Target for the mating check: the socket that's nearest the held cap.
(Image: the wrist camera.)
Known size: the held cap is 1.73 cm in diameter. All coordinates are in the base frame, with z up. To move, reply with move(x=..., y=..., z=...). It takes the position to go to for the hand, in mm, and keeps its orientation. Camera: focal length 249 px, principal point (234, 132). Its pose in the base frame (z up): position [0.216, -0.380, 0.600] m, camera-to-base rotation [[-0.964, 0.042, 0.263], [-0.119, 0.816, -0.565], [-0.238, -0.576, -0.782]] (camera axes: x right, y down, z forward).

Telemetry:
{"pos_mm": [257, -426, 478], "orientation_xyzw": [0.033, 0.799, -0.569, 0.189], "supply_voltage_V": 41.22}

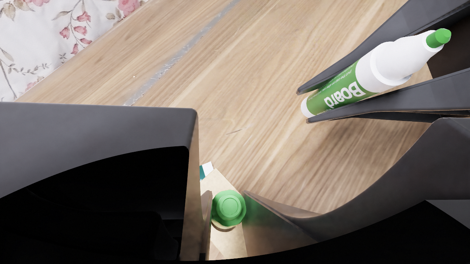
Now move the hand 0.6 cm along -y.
move(x=257, y=-432, z=478)
